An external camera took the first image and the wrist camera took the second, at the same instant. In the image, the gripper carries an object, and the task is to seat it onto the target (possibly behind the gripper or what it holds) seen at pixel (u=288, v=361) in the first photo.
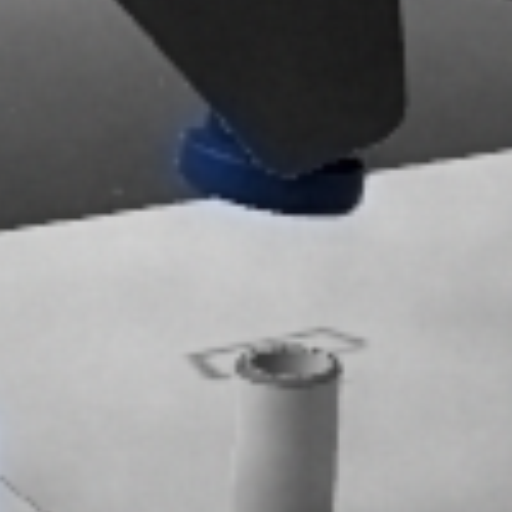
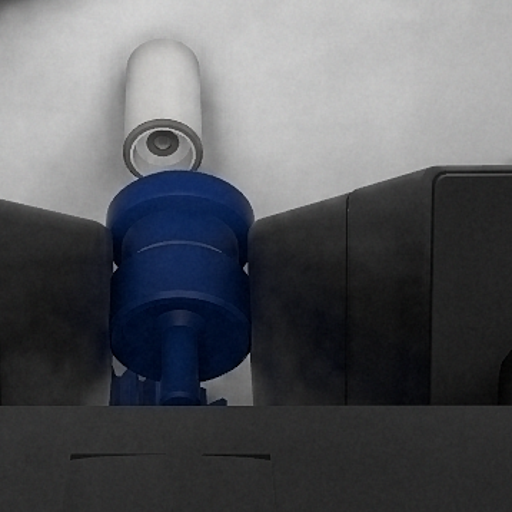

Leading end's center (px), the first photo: (266, 190)
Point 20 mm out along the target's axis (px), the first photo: (292, 106)
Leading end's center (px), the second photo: (180, 218)
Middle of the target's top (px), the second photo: (162, 155)
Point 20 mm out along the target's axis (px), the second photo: (162, 276)
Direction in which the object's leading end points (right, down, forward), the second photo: [0.04, -0.67, 0.74]
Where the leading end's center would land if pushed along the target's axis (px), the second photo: (179, 142)
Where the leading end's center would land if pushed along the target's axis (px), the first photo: (264, 354)

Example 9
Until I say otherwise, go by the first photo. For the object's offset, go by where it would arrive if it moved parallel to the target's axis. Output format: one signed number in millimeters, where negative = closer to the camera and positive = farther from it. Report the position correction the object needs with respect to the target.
-1.4

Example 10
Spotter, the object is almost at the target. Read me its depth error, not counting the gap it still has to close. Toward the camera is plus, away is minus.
-1.4 mm

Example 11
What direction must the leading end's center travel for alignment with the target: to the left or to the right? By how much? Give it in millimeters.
Right, 1.9 mm

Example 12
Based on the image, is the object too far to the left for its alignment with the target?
Yes
